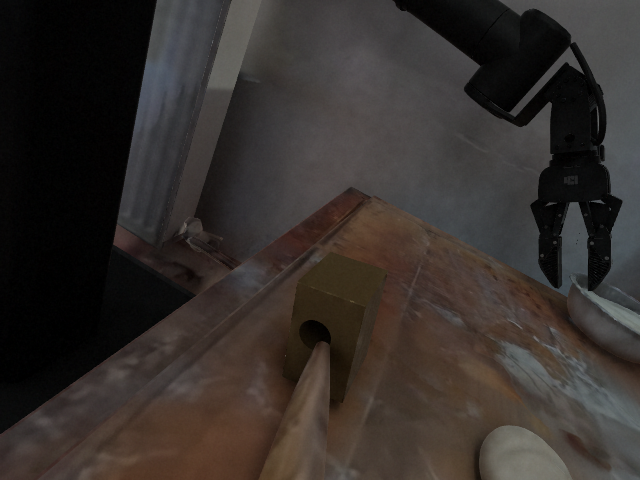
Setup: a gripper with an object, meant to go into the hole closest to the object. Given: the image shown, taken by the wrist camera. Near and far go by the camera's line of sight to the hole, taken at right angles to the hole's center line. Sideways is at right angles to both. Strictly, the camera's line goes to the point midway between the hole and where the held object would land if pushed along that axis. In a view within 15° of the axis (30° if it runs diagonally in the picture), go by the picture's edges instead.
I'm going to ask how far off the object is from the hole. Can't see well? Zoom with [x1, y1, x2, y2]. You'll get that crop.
[220, 250, 400, 430]
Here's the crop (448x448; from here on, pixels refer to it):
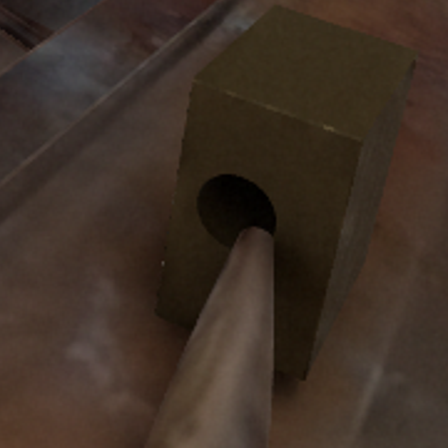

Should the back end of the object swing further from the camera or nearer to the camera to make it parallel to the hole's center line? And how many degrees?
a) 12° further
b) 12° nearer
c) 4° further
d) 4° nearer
d

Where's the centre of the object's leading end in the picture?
(257, 234)

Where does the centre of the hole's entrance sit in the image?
(236, 213)

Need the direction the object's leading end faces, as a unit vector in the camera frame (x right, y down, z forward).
[0.18, -0.50, 0.85]

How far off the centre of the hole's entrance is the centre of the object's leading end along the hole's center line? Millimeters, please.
0.4 mm

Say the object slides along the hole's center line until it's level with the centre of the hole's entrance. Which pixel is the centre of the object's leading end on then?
(258, 233)

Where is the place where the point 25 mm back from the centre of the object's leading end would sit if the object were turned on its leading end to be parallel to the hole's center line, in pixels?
(214, 295)

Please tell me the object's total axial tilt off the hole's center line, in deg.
17
